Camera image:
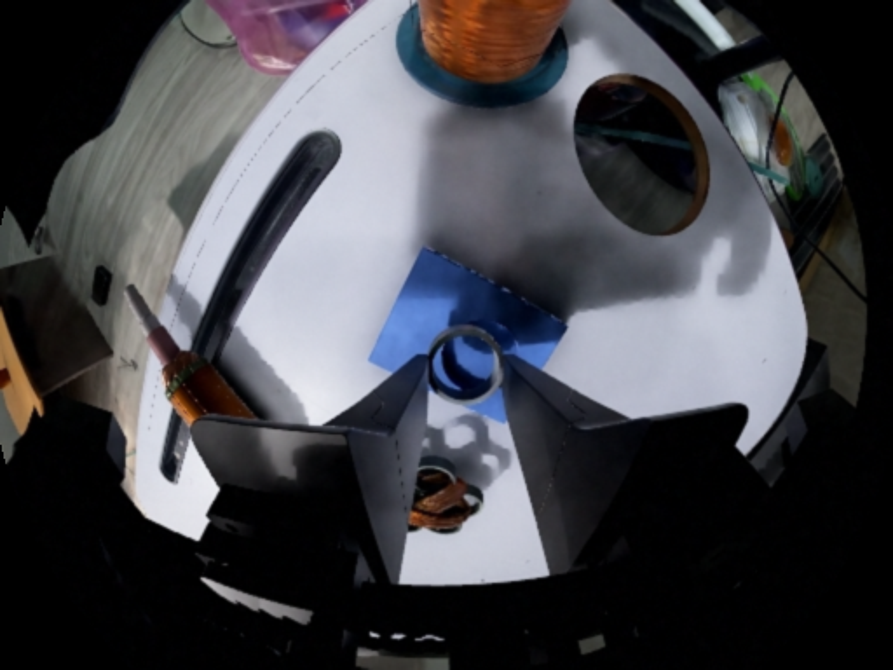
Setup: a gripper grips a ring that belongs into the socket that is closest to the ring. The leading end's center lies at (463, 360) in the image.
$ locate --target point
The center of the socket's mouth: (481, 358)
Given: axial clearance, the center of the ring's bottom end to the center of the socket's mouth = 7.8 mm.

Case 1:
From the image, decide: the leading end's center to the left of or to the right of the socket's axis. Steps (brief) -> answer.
Leading end at (463, 360), socket at (481, 358)
Gap along the axis ≈ 7.8 mm
Pushed straight in, it lands at (462, 353)
Its miss has a component of 17.0 px to the left
Scale that way ≈ 2.54 px/mm
Offset = 17.0 / 2.54 = 6.7 mm
=> left
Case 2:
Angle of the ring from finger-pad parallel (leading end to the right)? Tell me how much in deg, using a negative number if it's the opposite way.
0
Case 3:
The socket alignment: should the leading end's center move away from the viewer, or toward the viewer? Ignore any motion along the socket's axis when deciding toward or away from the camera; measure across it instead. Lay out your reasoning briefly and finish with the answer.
Leading end at (463, 360), socket at (481, 358)
Gap along the axis ≈ 7.8 mm
Pushed straight in, it lands at (462, 353)
Its miss has a component of 8.4 px toward the viewer
Scale that way ≈ 2.36 px/mm
Offset = 8.4 / 2.36 = 3.6 mm
=> away
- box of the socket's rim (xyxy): [441, 319, 519, 393]
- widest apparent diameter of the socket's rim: 79 px
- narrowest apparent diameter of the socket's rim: 72 px
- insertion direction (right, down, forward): [0.01, -0.30, 0.95]
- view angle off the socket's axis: 23°
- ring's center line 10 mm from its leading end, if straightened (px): (465, 371)
